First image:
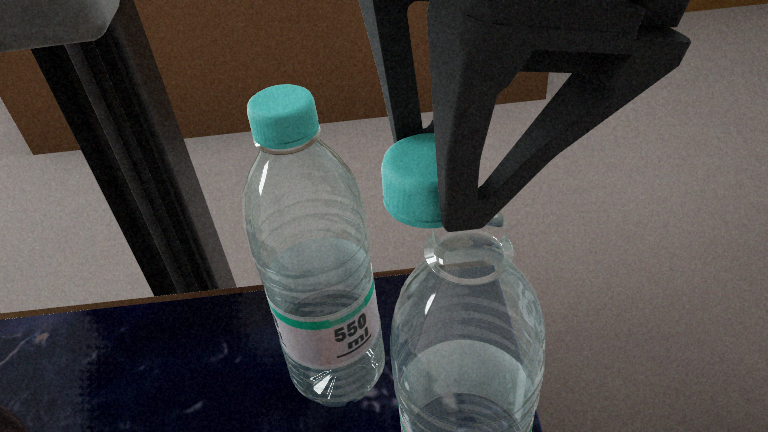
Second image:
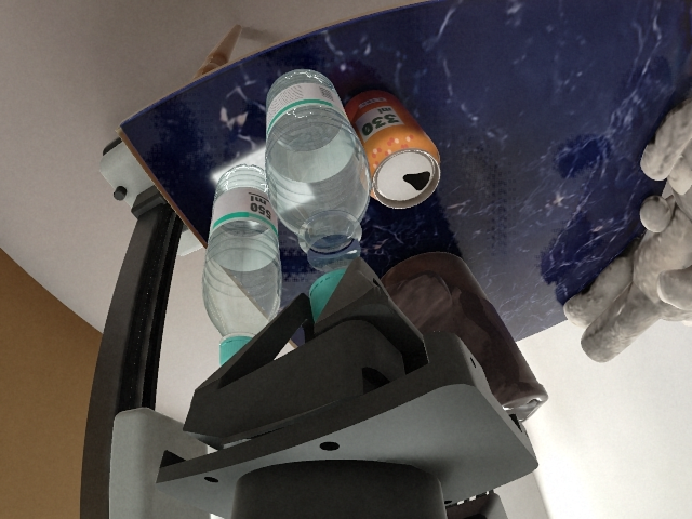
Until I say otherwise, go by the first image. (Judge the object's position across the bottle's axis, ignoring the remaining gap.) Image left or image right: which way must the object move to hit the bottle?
Image right
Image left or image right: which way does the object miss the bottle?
Image left
